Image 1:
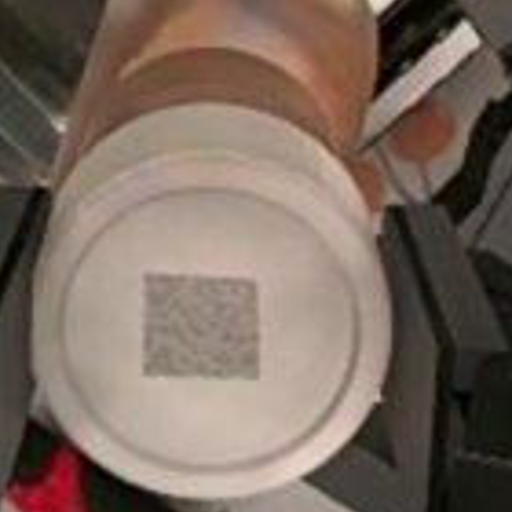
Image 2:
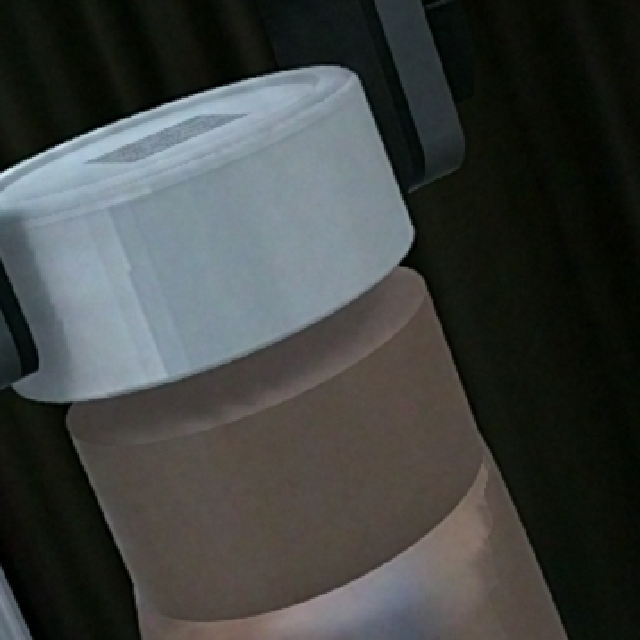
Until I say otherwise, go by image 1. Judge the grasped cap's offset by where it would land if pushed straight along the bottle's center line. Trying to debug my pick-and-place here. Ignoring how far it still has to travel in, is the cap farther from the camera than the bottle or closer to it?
Farther
